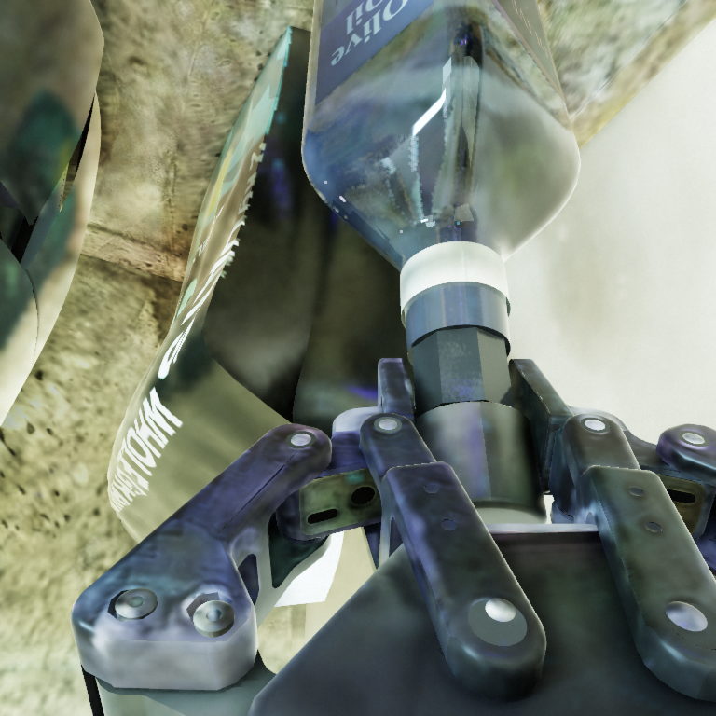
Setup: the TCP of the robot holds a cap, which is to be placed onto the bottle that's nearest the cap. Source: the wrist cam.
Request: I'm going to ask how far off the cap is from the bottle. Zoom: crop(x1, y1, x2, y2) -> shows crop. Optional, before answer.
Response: crop(370, 390, 550, 570)
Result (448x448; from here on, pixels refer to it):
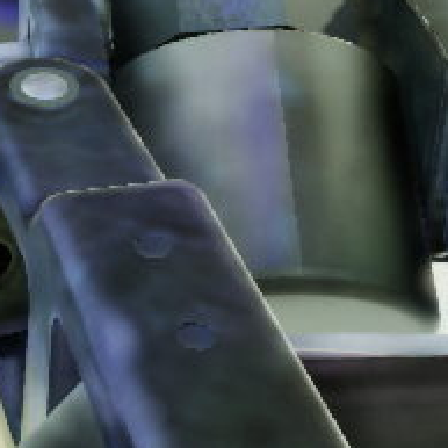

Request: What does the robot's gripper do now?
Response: Tilt the cap's back end 4 degrees further from the camera, pivoting on its leading end. Then slide it straight on.
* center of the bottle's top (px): (237, 81)
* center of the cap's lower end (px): (241, 107)
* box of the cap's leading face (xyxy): [87, 27, 398, 174]
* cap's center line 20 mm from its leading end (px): (262, 291)
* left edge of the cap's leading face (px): (88, 120)
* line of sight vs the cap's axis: 62 degrees
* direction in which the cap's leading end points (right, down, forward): [0.01, -0.81, 0.58]
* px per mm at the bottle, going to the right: 9.6
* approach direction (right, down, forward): [0.00, -0.86, 0.51]
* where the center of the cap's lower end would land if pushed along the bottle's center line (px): (239, 82)
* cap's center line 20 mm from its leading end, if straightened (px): (260, 296)
